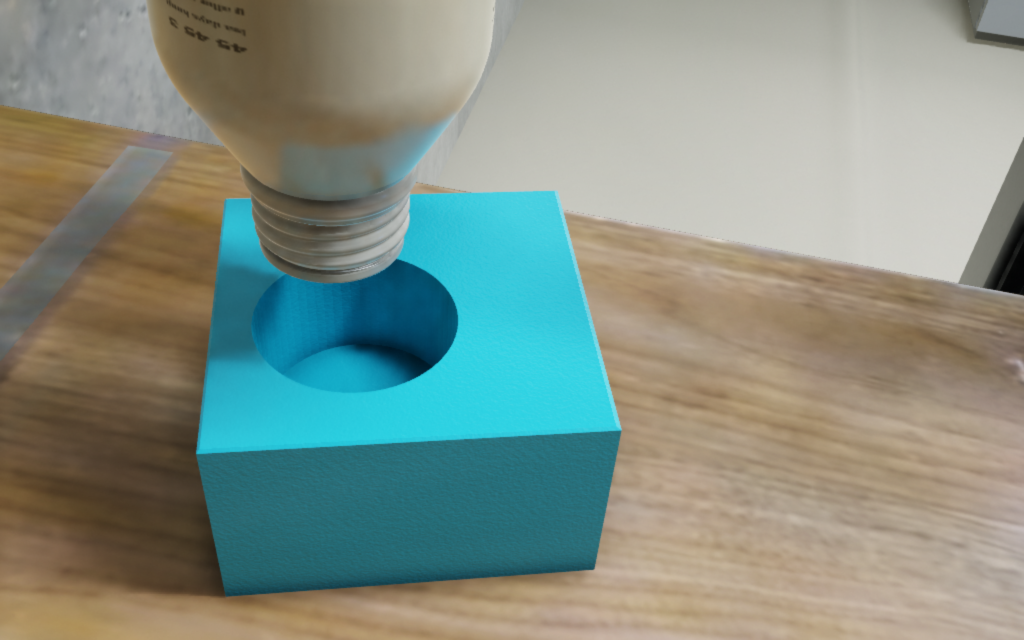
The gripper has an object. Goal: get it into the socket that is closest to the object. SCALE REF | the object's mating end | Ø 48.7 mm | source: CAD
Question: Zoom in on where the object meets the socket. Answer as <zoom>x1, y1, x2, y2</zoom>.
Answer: <zoom>70, 0, 600, 530</zoom>
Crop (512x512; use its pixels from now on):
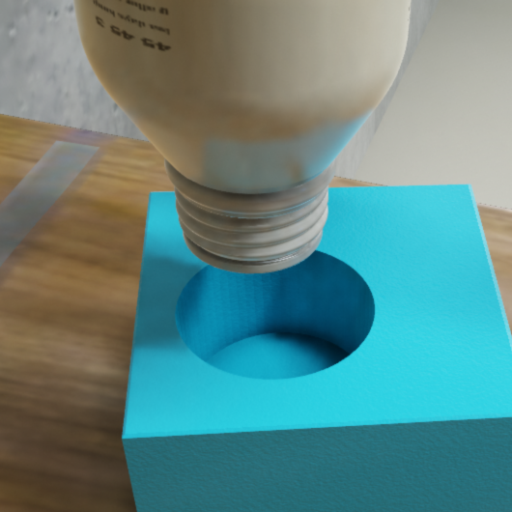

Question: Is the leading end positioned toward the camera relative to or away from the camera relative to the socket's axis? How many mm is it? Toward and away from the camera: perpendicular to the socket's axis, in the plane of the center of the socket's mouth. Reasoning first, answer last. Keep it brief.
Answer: Leading end at [253, 232], socket at [276, 307]
Gap along the axis ≈ 26.0 mm
Pushed straight in, it lands at [258, 311]
Its miss has a component of 2.7 px toward the camera
Scale that way ≈ 2.62 px/mm
Offset = 2.7 / 2.62 = 1.0 mm
Final answer: toward, 1.0 mm

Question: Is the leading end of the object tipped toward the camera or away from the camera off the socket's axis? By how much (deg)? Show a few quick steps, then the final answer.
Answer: If it were straight, the object would be seen about 52° from end-on
It's seen about 53° from end-on
Its rear end leans 53 - 52 = 1° away from the camera, so its leading end points toward the camera
Final answer: toward, 1 degree
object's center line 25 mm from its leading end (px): [250, 142]
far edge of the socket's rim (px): [272, 245]
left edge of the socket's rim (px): [175, 313]
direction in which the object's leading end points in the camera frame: [-0.08, 0.76, 0.65]
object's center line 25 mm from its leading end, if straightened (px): [247, 144]
